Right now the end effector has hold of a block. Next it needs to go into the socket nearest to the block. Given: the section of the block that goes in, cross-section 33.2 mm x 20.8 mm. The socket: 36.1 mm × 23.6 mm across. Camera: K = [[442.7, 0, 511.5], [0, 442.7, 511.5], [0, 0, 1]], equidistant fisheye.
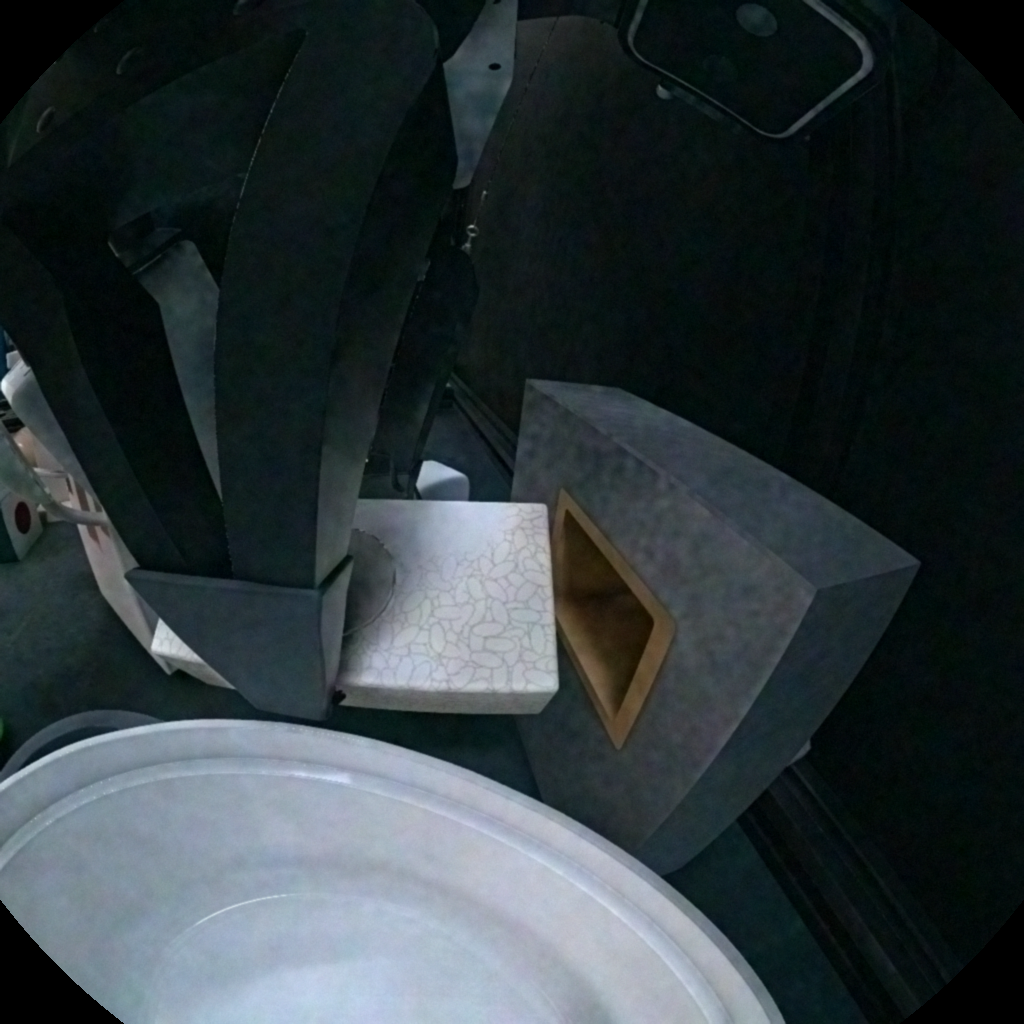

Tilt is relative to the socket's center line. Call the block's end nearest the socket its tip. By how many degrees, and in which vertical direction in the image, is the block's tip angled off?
5° down
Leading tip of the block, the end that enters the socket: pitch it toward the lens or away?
Away
